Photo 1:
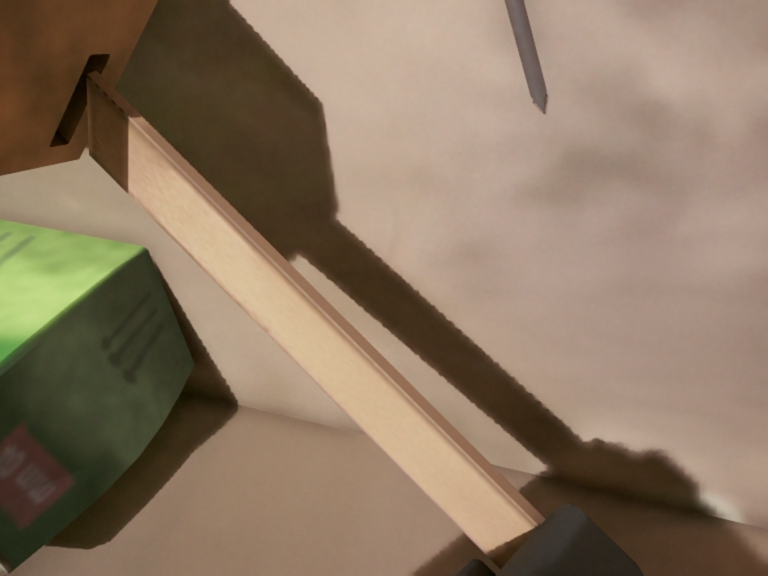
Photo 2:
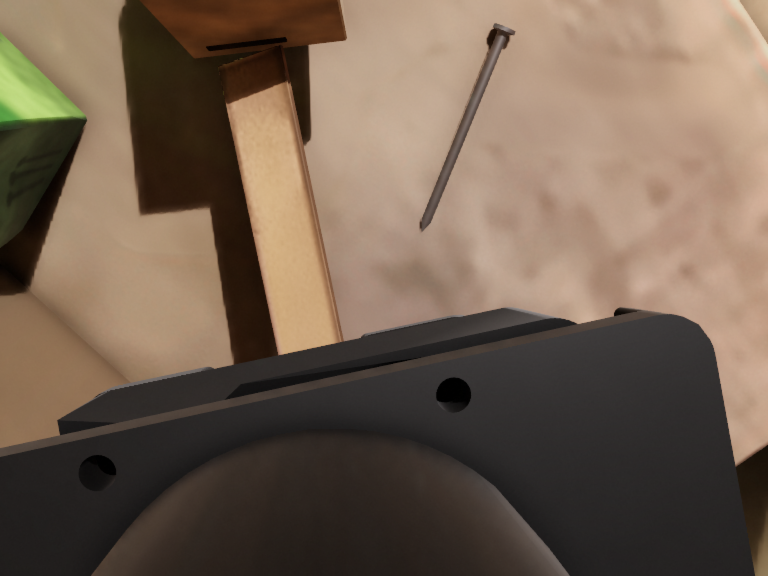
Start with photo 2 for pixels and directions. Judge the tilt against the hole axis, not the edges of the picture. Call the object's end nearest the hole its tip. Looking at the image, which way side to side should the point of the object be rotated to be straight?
Right
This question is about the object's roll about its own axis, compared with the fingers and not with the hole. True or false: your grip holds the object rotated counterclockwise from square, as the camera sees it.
True
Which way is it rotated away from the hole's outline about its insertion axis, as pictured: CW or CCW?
CCW
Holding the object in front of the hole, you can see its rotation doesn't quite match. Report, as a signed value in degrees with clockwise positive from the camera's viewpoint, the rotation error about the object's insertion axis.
-20 degrees
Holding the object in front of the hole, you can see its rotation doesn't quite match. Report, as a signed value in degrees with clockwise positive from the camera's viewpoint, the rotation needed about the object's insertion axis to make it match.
+20 degrees
